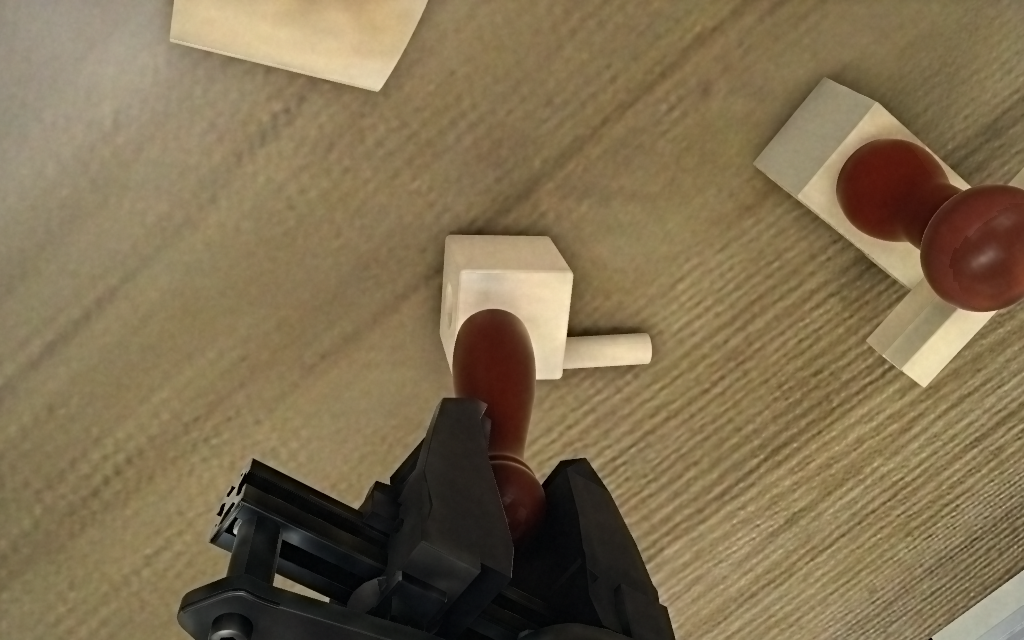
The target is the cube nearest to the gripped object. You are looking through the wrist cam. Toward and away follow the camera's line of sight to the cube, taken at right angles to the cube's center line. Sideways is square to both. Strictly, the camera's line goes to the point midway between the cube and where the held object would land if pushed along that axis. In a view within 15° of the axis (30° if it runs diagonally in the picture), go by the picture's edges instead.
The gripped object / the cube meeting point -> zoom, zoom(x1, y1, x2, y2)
zoom(260, 220, 630, 590)
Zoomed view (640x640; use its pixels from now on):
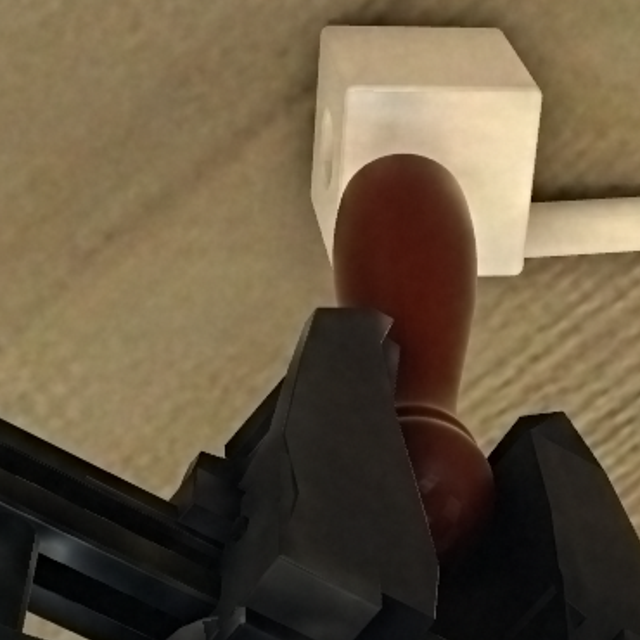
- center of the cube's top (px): (438, 188)
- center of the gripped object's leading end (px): (403, 205)
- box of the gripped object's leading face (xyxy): [340, 150, 466, 259]
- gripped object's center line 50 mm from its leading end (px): (410, 423)
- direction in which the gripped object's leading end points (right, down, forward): [-0.03, -0.48, 0.87]
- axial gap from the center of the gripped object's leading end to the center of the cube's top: 11.4 mm
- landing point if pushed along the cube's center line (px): (389, 171)
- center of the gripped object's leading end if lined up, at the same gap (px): (453, 223)
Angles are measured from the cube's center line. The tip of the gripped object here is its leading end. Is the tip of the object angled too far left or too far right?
Too far right
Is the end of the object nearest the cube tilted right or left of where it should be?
right
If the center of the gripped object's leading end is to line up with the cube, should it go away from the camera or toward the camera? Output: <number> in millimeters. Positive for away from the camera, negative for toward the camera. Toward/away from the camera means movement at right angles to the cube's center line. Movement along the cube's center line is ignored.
5.7
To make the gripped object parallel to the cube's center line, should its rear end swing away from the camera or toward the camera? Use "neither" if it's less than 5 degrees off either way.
neither
